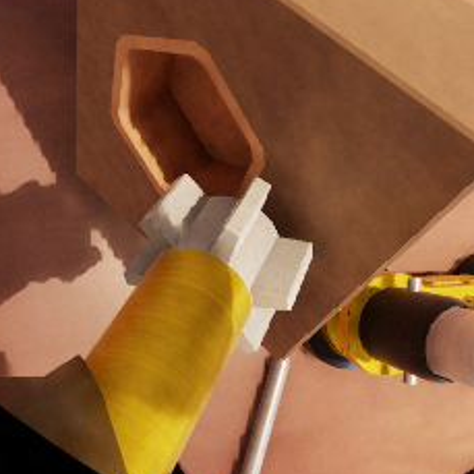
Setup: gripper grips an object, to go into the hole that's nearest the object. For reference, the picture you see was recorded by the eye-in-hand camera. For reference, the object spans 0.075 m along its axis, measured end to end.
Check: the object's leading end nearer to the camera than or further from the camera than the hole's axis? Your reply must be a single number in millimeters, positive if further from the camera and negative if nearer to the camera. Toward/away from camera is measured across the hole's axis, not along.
-4.0

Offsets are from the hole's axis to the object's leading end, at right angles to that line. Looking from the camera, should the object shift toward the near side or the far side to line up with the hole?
Far side

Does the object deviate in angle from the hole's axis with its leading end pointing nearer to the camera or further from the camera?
further

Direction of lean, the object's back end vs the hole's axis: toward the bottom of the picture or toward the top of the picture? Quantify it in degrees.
10 degrees down

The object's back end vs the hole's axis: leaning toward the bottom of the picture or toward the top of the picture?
down

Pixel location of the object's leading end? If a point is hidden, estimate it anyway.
(232, 237)

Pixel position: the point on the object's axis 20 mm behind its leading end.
(194, 300)

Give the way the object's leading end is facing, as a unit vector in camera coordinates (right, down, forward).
[0.42, -0.62, 0.66]

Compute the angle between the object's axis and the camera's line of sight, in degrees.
42

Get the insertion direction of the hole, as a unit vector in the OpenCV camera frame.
[0.68, -0.58, 0.45]

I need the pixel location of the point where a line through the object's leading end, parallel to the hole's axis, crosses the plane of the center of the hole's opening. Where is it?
(254, 218)

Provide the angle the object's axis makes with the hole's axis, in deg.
19
